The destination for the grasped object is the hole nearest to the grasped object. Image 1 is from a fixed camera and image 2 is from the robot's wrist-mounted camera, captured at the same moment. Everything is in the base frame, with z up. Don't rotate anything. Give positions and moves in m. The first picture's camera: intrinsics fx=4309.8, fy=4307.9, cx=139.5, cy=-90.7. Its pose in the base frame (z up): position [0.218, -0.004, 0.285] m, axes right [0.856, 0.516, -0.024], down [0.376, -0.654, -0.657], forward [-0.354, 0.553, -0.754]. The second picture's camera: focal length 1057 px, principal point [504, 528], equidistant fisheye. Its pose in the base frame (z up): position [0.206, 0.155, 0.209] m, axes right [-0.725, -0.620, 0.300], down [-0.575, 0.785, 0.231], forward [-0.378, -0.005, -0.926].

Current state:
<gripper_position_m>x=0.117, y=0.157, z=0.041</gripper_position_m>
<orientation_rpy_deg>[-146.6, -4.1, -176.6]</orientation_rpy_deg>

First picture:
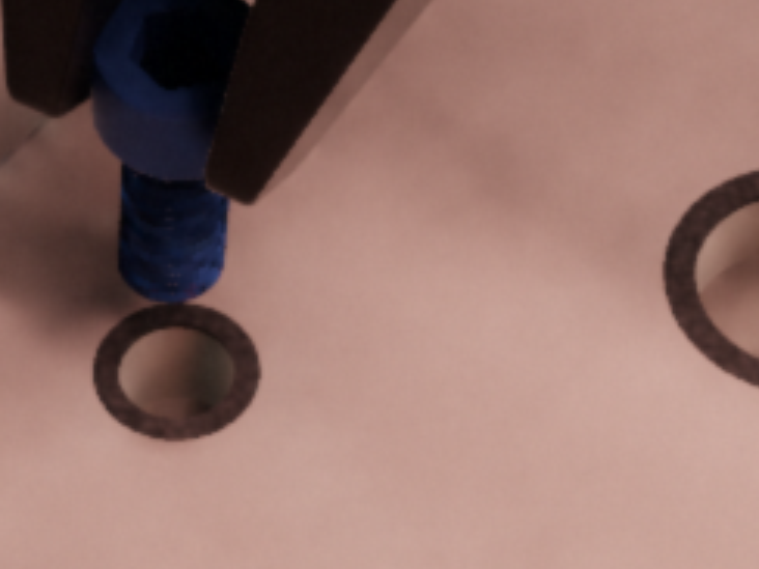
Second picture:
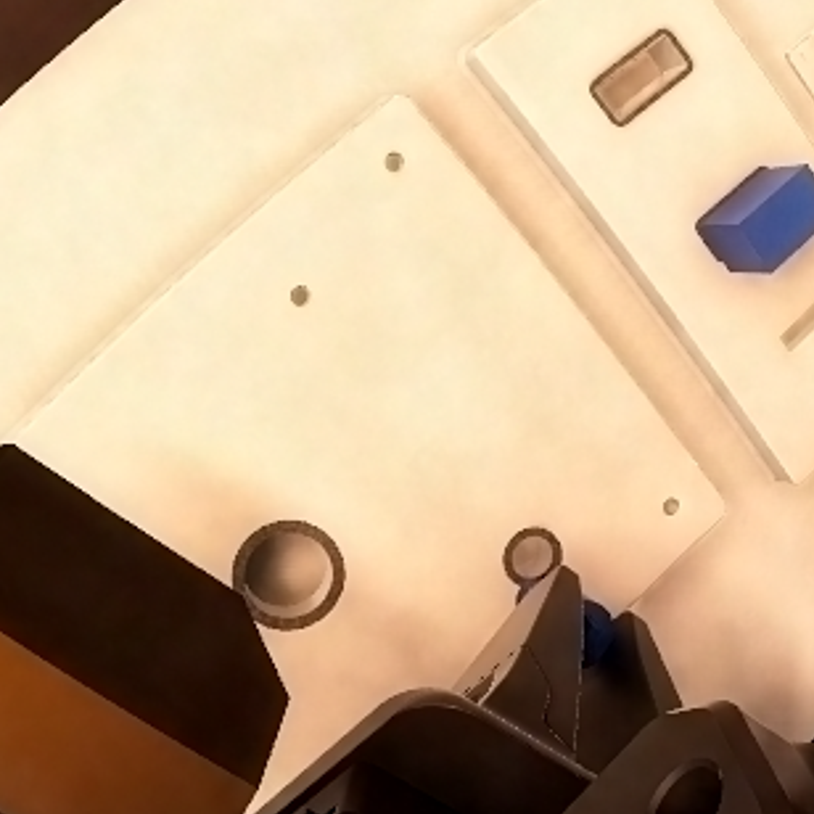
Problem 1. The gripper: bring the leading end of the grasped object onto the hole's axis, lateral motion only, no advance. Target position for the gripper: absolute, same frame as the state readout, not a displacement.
x=0.121, y=0.151, z=0.041
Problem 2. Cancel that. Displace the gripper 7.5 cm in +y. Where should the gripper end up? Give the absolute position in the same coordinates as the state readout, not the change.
x=0.117, y=0.232, z=0.041
